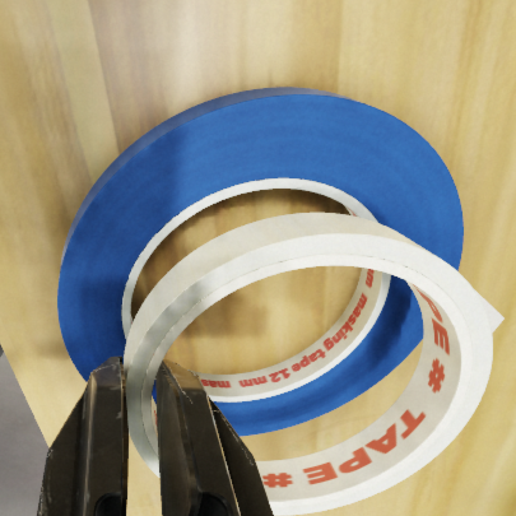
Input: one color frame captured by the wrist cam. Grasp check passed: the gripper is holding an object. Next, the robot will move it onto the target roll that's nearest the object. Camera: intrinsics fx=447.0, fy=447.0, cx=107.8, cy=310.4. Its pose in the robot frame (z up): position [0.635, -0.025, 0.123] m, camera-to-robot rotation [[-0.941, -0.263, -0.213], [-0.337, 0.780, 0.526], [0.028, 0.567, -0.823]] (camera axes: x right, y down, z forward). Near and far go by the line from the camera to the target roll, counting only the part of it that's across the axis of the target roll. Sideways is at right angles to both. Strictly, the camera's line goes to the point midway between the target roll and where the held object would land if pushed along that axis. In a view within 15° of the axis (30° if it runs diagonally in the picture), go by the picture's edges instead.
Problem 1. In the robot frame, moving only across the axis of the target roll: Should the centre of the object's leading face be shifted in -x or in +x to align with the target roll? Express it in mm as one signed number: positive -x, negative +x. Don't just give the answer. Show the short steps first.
Move right ≈ -0.9 mm, along [-0.62, -0.78, 0.00]
Move away from the camera ≈ -10.1 mm, along [-0.78, 0.62, 0.00]
x: -0.9 × -0.62 + -10.1 × -0.78 = 8.4 mm
Answer: -8.4
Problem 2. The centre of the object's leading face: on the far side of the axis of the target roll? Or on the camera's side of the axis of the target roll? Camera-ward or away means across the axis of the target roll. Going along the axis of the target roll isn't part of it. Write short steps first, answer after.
Leading end at (286, 364), target roll at (253, 309)
Gap along the axis ≈ 15.8 mm
Pushed straight on, it lands at (268, 330)
Its miss has a component of 25.2 px away from the camera
Scale that way ≈ 2.5 px/mm
Offset = 25.2 / 2.5 = 10.1 mm
Answer: Far side
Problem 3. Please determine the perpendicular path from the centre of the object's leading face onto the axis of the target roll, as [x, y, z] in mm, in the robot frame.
[8.5, -5.6, 0.0]
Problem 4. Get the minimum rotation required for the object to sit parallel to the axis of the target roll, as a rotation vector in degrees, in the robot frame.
[-4, -4, 0]
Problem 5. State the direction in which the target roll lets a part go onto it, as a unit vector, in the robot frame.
[0.00, 0.00, -1.00]
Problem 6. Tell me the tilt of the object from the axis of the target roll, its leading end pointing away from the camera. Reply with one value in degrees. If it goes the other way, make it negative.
6
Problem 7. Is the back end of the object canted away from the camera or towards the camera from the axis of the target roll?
Towards
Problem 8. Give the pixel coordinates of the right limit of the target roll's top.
(464, 208)
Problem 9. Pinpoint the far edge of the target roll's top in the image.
(313, 421)
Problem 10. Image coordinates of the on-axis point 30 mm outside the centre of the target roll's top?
(289, 377)
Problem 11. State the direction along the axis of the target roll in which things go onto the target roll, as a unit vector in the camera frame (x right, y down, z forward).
[-0.03, -0.57, 0.82]
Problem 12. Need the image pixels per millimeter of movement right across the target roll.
3.4
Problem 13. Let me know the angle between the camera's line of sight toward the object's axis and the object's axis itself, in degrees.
41
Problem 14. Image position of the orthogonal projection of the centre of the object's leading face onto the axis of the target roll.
(270, 342)
